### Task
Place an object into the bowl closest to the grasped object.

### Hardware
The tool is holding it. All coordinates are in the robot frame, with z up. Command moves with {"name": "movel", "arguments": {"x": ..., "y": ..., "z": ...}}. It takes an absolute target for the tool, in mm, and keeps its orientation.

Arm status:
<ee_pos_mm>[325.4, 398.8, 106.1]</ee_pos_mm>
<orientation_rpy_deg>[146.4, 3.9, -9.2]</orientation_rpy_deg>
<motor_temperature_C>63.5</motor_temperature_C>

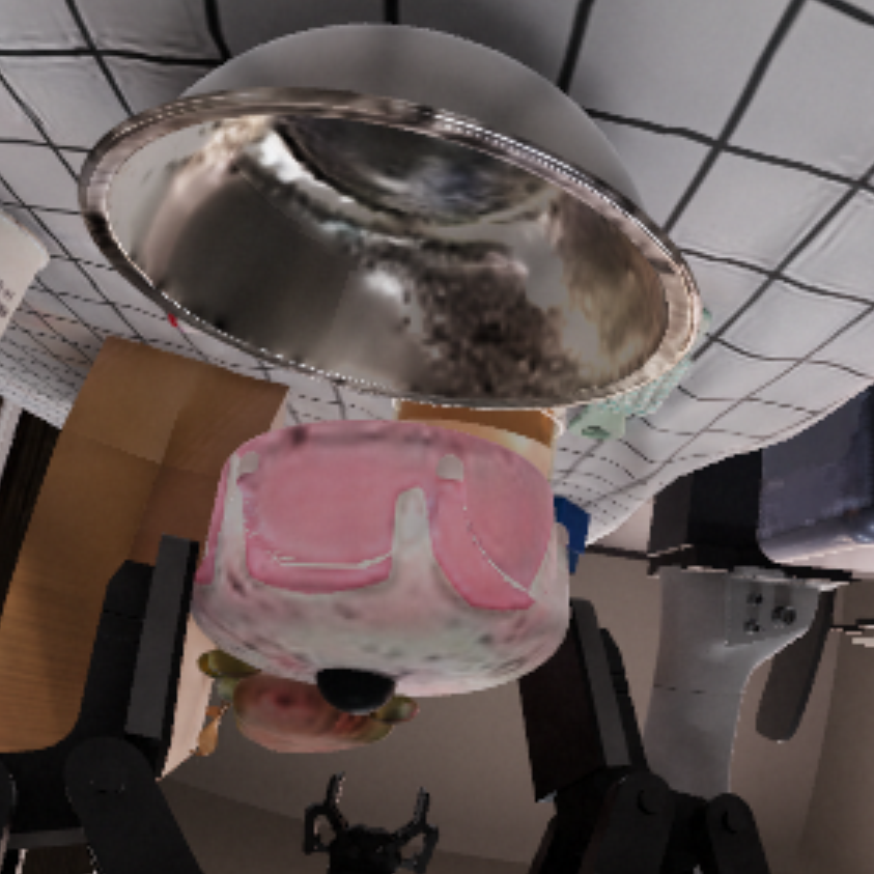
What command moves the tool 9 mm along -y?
{"name": "movel", "arguments": {"x": 325.4, "y": 389.8, "z": 106.1}}
